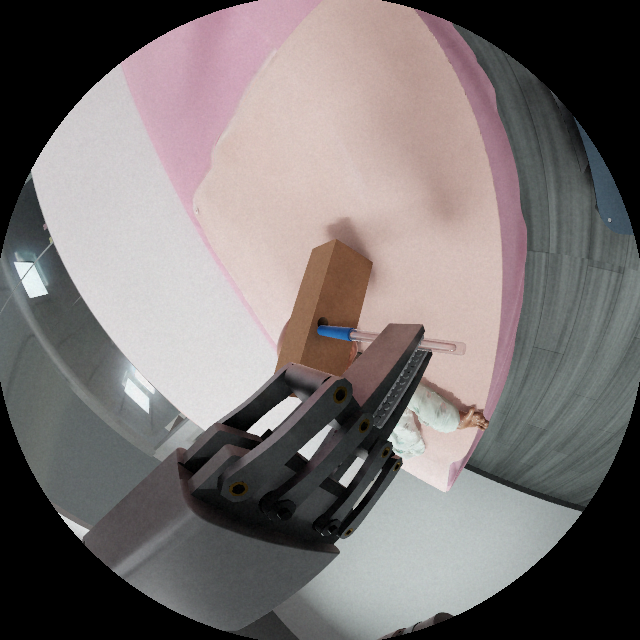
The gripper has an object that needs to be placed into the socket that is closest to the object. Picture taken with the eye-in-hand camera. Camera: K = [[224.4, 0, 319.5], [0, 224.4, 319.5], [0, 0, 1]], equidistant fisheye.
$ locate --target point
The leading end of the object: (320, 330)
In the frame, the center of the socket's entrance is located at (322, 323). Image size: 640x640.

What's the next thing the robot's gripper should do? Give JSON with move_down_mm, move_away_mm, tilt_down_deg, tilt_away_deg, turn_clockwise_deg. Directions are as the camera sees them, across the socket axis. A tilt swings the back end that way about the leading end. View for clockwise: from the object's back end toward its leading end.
{"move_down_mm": -6.1, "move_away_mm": 2.7, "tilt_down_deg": 0, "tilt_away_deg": -2, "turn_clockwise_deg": 0}
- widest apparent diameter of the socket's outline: 13 px
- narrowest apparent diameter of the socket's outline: 11 px
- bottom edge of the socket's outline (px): (322, 329)
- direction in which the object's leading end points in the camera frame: [-0.56, -0.04, 0.83]
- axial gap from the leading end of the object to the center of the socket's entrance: 2.1 mm
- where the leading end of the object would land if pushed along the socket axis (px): (319, 329)
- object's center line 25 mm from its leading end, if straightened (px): (338, 332)
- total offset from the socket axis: 6.7 mm
